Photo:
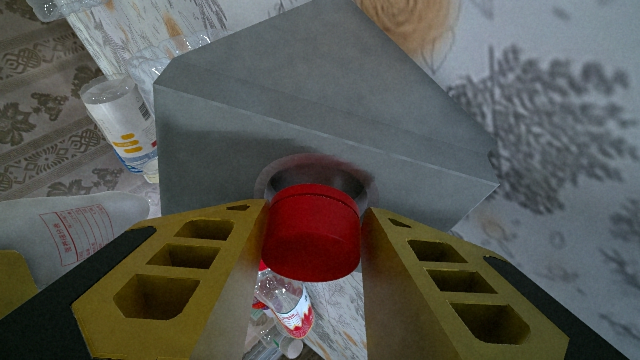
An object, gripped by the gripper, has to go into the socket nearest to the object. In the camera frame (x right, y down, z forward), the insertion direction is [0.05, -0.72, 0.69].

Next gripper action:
It's lined up and straight, so push it straight in.
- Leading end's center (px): (313, 214)
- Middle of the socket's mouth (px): (315, 200)
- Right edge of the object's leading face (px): (359, 218)
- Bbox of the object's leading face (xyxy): [268, 182, 359, 239]
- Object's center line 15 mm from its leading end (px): (309, 255)
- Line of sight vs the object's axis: 53 degrees
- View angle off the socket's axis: 50 degrees
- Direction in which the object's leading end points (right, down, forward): [0.06, -0.73, 0.68]
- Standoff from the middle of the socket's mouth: 5.7 mm
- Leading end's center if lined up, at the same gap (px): (314, 214)
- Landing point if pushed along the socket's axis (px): (314, 200)
